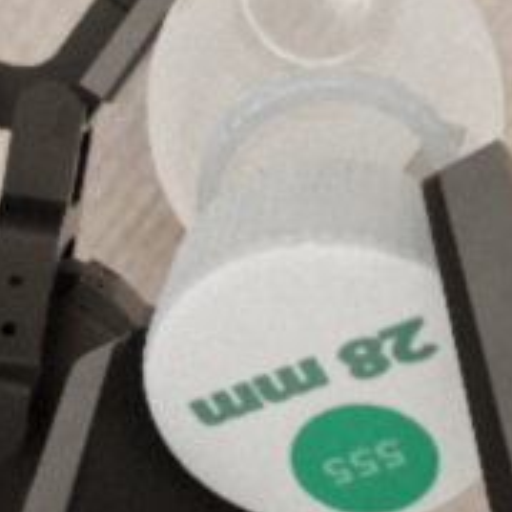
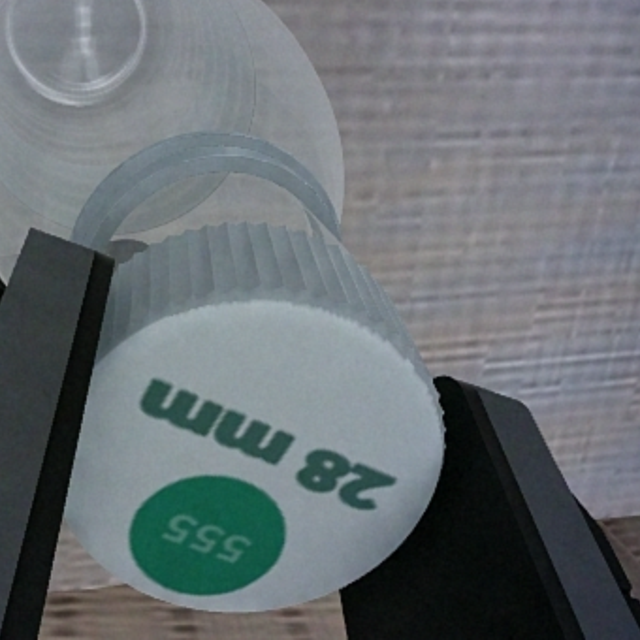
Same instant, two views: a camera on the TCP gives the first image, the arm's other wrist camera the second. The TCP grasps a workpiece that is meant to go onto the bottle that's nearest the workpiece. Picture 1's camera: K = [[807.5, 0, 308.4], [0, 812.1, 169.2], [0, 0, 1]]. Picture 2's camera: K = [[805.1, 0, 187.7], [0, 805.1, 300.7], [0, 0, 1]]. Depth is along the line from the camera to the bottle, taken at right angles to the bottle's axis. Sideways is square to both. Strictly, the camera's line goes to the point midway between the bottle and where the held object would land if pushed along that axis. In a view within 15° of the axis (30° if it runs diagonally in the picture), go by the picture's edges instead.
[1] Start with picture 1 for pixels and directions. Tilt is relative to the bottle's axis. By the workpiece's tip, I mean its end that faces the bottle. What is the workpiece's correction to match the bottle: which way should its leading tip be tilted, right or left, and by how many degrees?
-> Left, 5 degrees
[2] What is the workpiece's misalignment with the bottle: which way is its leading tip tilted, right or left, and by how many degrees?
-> Right, 5 degrees
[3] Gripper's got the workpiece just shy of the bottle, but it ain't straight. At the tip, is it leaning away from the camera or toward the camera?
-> Toward
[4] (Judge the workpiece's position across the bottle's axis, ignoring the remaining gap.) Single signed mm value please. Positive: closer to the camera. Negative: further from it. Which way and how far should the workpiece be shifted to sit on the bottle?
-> 2.3
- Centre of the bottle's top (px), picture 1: (336, 258)
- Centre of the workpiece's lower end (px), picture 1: (333, 304)
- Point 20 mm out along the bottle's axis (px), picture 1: (342, 369)
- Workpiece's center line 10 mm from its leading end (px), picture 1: (326, 375)
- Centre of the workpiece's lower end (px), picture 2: (235, 381)
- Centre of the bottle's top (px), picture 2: (243, 341)
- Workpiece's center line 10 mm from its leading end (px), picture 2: (247, 448)
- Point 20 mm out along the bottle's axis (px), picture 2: (313, 468)
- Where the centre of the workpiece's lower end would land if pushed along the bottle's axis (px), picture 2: (222, 353)
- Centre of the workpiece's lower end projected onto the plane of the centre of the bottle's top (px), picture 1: (332, 280)
